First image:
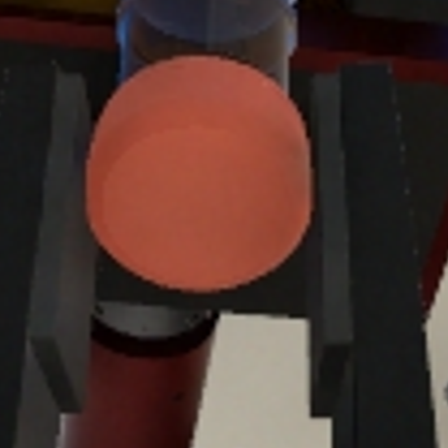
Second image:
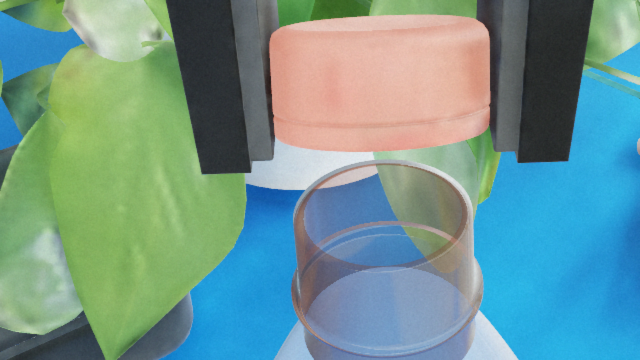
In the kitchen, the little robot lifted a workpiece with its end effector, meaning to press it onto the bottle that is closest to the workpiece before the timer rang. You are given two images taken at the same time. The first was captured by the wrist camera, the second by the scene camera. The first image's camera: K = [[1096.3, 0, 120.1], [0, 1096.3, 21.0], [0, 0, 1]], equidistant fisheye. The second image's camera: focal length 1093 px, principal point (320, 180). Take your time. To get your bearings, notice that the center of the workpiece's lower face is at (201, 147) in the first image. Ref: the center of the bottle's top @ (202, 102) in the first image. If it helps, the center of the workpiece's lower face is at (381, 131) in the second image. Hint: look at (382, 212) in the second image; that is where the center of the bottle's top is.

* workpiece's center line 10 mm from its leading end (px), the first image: (198, 187)
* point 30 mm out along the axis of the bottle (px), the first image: (192, 284)
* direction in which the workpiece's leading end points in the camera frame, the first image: [0.10, -0.42, 0.90]
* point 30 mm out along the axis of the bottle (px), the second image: (372, 25)
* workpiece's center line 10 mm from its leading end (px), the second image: (378, 59)
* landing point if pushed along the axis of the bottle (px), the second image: (384, 193)
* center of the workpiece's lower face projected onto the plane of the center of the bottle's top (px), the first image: (204, 85)
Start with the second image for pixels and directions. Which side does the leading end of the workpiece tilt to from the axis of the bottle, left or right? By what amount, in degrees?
left, 1°
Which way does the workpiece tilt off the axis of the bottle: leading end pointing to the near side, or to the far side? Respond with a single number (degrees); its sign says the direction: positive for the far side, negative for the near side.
-25
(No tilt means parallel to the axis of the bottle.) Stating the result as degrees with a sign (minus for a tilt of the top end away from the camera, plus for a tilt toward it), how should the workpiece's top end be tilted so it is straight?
+25°
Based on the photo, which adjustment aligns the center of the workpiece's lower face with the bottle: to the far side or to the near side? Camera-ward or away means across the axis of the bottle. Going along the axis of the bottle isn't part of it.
near side
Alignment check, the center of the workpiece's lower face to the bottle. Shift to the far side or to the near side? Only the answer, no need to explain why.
near side
